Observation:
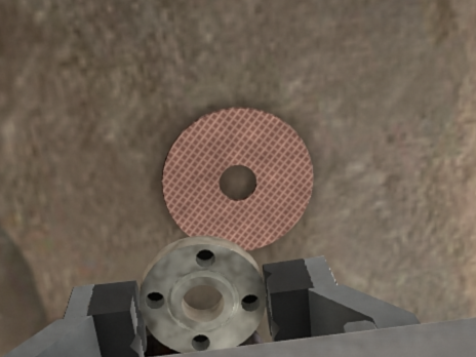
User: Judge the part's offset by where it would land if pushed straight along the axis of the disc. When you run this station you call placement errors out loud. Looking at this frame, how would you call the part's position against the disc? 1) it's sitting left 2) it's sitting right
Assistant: 1
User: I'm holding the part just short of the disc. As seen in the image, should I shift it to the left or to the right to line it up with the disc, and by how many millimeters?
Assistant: To the right, 16.1 mm
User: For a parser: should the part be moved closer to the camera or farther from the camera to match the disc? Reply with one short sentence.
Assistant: It should be moved farther from the camera.
